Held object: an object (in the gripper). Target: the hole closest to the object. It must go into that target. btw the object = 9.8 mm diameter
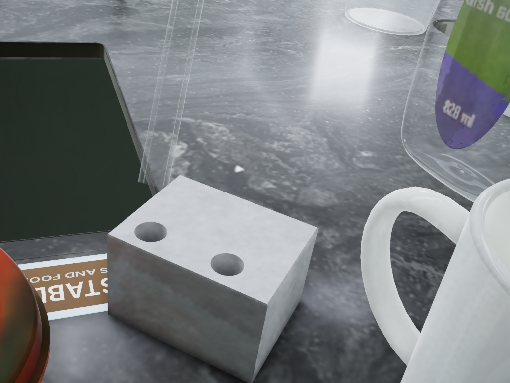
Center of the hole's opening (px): (151, 231)
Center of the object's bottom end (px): (153, 184)
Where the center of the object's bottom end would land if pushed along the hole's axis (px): (151, 231)
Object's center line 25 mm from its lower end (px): (167, 108)
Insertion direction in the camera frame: [-0.14, 0.82, 0.55]
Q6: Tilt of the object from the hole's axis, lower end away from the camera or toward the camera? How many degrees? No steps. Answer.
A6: 29 deg toward
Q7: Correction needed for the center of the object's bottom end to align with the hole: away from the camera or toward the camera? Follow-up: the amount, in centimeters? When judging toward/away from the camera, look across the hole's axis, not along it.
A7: 0.0 cm
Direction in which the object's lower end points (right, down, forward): [-0.20, 0.98, 0.05]
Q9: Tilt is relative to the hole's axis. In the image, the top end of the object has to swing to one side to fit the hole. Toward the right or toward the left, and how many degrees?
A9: Toward the left, 8°
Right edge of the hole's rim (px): (167, 232)
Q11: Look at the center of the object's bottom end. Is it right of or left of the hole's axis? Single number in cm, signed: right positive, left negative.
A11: 0.0
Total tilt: 30 deg
